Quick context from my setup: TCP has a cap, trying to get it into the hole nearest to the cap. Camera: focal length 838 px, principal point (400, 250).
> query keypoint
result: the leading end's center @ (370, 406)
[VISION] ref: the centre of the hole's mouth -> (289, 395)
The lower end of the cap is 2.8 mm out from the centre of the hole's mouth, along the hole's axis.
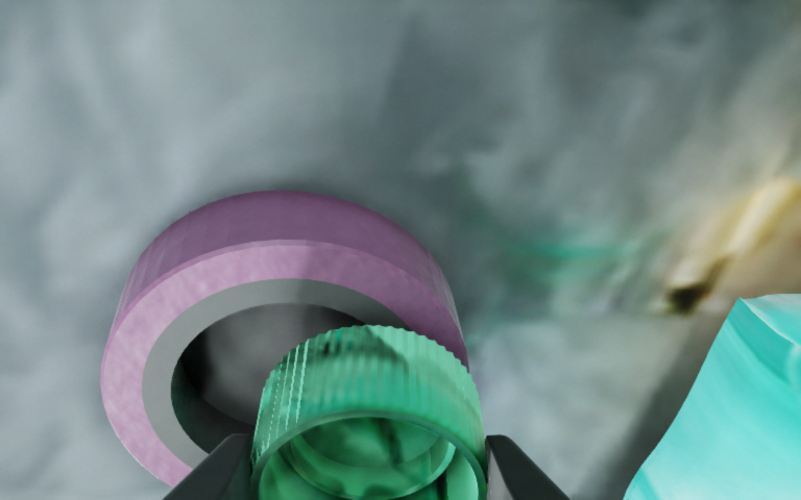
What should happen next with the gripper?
Swing the cap's tail end 5° to the right, pivoting on its leading end. Shift the cap 12 mm to the left. Then push it straight in.
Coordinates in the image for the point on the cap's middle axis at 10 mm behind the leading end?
(369, 457)
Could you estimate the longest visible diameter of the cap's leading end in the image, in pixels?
217 px
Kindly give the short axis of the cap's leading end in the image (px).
161 px
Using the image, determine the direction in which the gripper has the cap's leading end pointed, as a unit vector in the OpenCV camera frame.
[-0.01, -0.53, 0.85]
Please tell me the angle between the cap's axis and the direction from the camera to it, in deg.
43°
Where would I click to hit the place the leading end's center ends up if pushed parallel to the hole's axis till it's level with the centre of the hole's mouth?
(369, 393)
